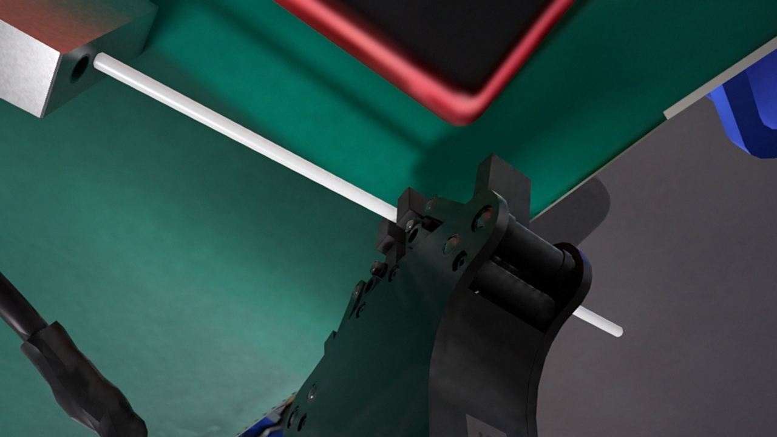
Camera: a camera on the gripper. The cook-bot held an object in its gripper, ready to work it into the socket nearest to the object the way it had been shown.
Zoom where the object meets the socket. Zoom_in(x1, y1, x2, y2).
zoom_in(60, 0, 190, 130)
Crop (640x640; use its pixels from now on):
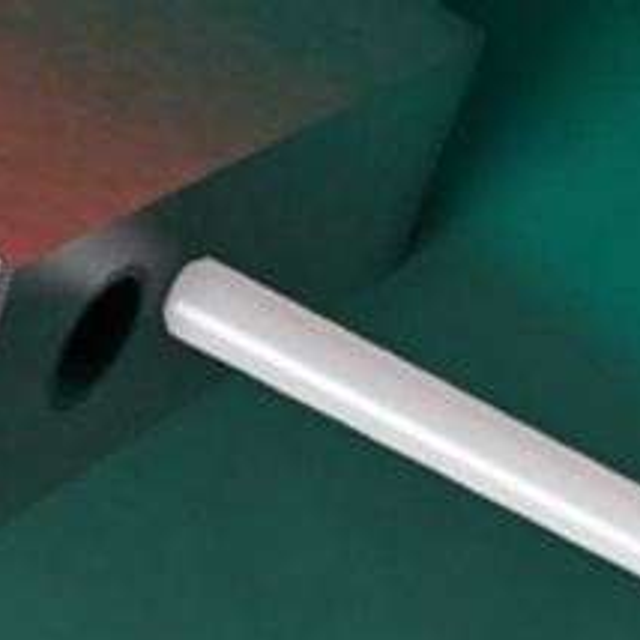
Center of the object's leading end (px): [179, 290]
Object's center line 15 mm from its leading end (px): [458, 436]
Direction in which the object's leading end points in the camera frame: [-0.82, -0.42, -0.38]
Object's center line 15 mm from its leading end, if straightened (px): [450, 444]
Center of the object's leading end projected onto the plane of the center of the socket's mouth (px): [157, 277]
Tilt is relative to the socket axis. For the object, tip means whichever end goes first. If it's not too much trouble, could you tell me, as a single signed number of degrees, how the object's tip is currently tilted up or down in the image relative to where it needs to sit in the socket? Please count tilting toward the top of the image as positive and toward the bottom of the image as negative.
-3°
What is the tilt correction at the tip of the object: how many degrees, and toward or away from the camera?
3° away from the camera
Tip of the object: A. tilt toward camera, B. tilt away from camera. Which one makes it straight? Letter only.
B
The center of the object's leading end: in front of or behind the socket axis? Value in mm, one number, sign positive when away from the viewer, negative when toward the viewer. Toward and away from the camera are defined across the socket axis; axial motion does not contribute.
3
